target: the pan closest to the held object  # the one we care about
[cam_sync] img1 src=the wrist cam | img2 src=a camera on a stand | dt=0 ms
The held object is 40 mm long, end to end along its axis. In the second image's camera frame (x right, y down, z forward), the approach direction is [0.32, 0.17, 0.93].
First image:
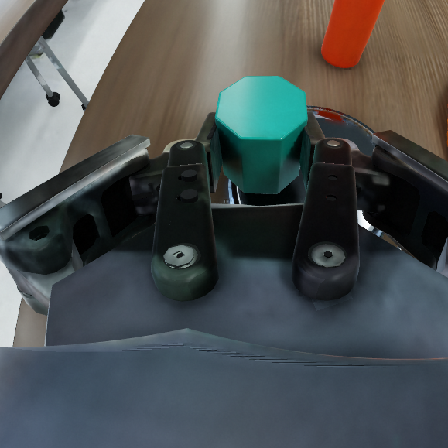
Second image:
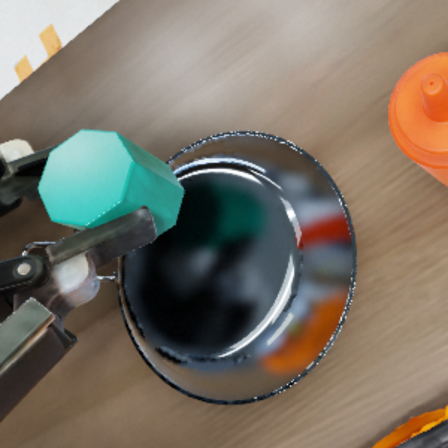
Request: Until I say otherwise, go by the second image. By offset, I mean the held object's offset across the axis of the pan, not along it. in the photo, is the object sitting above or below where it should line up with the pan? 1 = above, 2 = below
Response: 1

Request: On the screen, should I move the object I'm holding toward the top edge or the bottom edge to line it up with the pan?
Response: bottom

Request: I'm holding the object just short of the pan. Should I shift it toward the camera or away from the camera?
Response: I should shift it toward the camera.

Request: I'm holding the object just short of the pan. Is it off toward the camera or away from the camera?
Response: It's off away from the camera.

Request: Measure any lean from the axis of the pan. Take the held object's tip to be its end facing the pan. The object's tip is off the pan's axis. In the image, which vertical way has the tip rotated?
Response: Down

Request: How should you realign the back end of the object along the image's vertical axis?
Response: Tilt it down

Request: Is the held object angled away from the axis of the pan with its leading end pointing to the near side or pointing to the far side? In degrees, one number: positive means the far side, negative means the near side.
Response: 6

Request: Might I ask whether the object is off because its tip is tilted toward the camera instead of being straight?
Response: No
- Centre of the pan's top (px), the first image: (317, 176)
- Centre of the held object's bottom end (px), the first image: (262, 161)
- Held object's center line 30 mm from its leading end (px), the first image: (262, 120)
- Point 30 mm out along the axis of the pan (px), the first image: (327, 150)
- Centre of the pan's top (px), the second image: (201, 260)
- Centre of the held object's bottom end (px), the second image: (143, 202)
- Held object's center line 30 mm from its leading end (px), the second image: (101, 183)
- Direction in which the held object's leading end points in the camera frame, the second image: [0.20, 0.27, 0.94]
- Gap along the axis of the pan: 18.7 mm
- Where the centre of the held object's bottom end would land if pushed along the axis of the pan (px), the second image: (169, 208)
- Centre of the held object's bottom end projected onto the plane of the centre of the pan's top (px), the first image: (261, 177)
